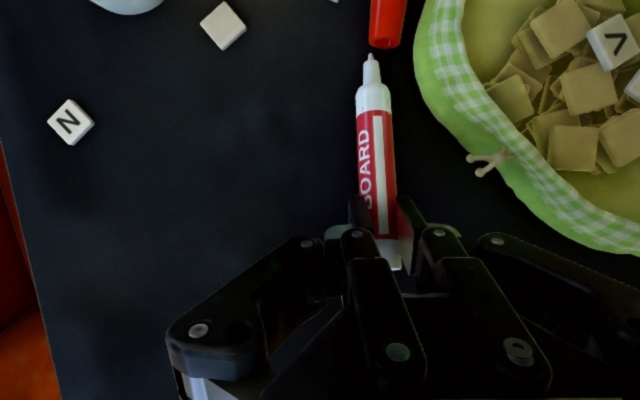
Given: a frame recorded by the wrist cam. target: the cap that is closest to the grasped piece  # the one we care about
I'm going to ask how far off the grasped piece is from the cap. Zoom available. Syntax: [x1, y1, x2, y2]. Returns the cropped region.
[330, 30, 430, 130]
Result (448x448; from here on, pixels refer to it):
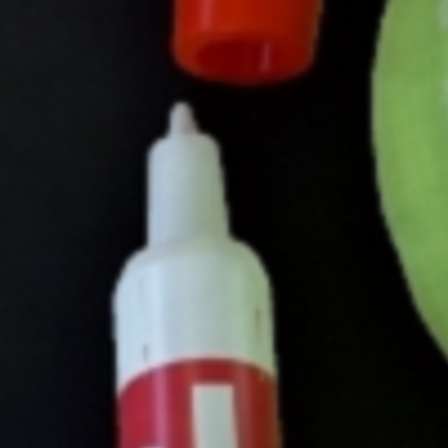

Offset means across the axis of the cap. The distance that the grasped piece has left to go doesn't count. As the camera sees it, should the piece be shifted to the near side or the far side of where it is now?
the near side

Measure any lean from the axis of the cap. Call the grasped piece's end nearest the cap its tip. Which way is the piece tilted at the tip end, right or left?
Left

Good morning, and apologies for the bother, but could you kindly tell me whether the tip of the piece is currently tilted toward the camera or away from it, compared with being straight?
Away

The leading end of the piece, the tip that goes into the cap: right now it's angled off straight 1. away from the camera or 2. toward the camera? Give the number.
1

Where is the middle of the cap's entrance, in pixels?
[241, 58]

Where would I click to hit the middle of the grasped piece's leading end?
[181, 107]

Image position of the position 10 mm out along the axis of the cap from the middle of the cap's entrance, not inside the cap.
[231, 144]

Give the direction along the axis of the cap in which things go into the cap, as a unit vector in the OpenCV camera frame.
[0.11, -0.99, -0.05]

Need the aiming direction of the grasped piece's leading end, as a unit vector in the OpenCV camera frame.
[-0.01, -0.97, 0.24]

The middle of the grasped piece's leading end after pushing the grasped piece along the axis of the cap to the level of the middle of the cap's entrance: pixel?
[185, 68]
